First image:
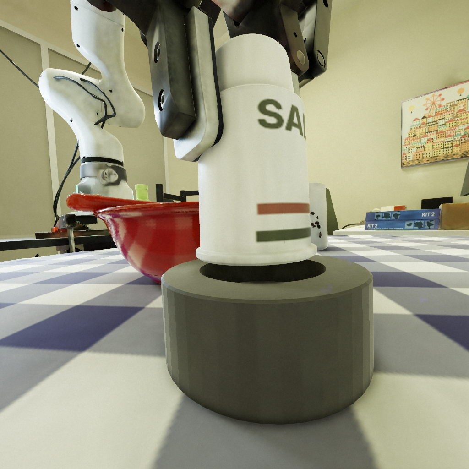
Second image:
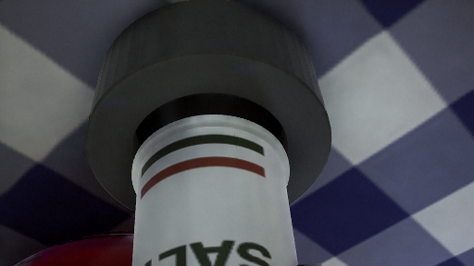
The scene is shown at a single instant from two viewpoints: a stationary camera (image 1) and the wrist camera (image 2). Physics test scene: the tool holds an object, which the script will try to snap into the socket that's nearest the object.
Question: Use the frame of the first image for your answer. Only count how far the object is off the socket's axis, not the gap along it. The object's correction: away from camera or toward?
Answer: Toward the camera.
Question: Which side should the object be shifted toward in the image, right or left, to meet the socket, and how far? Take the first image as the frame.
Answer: Right, 2.0 mm
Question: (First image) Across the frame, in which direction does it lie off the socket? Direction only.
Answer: left
